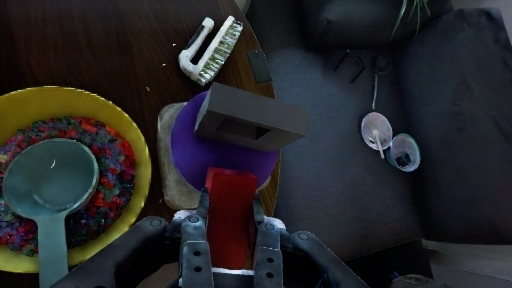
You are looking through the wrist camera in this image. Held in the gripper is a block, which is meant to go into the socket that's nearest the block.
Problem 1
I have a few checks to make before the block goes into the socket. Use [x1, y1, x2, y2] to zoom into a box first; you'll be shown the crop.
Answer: [110, 80, 310, 280]
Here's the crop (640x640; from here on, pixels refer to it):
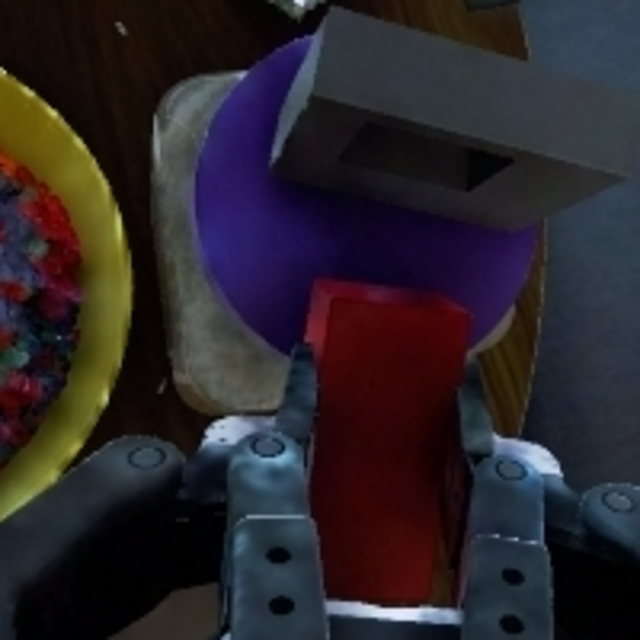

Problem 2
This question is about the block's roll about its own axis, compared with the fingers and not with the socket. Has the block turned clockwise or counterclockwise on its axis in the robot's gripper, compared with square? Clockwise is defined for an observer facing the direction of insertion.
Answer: clockwise

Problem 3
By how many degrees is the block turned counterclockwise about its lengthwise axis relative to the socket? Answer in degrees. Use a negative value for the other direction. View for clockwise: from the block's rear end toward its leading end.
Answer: 0.3

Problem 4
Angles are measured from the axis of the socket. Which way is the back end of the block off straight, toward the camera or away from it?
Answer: Away from the camera, by 16.2°.

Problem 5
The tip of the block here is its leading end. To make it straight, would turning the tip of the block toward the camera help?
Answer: No

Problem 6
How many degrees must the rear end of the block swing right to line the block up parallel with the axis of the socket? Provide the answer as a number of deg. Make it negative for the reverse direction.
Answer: -1.2

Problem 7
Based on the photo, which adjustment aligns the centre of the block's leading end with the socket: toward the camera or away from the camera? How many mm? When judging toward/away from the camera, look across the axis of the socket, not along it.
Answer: Hard to tell from this view: probably between 6 mm toward and 5 mm away. A closer look or another angle would help.

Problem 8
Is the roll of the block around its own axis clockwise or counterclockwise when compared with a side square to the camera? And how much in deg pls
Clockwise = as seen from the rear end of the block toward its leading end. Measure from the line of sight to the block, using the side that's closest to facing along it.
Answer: clockwise, 12.5 deg

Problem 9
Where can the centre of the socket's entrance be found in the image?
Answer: (421, 160)

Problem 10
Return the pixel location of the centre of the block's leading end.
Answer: (390, 294)

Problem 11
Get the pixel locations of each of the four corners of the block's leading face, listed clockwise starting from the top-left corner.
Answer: (313, 277), (439, 292), (474, 313), (331, 297)

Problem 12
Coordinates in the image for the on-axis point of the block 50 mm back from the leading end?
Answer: (353, 527)

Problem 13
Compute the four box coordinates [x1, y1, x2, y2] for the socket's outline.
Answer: [335, 120, 516, 192]

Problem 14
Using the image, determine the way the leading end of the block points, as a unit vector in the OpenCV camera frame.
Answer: [0.15, -0.99, -0.02]

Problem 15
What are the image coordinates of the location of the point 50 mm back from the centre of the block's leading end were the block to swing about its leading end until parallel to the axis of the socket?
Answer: (345, 542)

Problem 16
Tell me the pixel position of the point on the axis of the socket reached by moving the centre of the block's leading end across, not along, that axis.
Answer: (397, 295)
